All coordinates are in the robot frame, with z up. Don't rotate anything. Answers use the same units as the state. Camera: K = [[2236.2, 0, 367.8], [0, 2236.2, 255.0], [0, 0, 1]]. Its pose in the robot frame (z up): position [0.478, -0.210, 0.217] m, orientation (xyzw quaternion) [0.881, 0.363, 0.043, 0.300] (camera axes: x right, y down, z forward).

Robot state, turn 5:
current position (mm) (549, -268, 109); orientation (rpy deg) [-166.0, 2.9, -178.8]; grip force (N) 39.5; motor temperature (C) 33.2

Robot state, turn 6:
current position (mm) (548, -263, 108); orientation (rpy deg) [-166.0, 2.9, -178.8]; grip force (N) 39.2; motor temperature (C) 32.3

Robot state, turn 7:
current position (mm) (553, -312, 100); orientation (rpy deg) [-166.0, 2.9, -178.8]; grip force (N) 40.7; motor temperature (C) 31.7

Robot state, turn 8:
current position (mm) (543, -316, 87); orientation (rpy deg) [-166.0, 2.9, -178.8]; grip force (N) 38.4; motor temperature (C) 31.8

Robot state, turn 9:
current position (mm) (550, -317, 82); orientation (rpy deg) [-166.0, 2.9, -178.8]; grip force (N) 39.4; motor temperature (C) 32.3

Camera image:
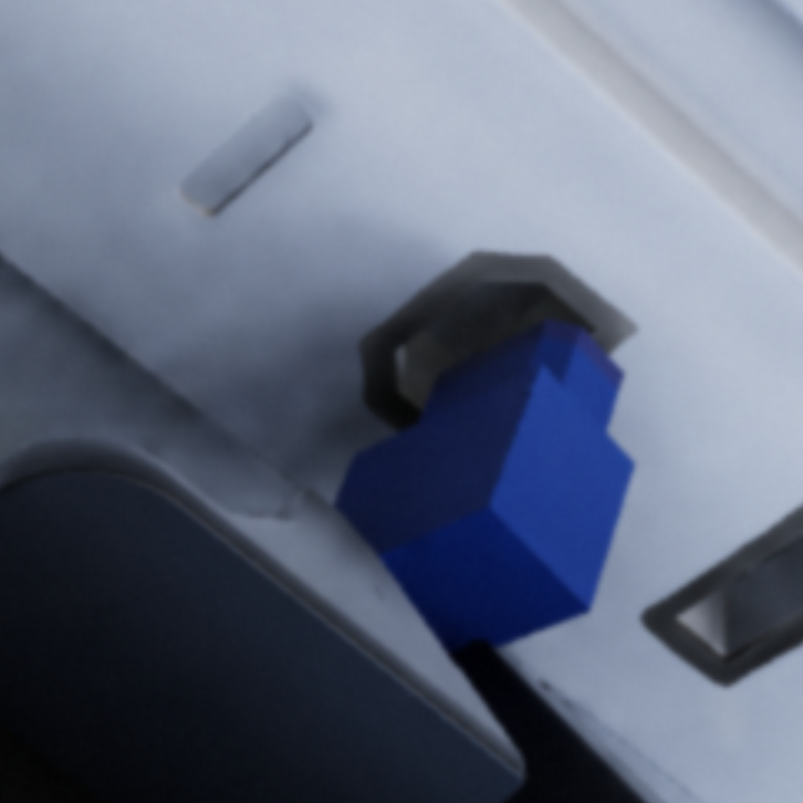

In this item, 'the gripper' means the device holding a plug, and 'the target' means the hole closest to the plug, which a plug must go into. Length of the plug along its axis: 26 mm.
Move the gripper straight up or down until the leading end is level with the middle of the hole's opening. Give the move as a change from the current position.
(0, 0, -3)
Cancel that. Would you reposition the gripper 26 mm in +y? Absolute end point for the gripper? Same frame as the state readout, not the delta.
(550, -291, 82)
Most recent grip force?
39.4 N
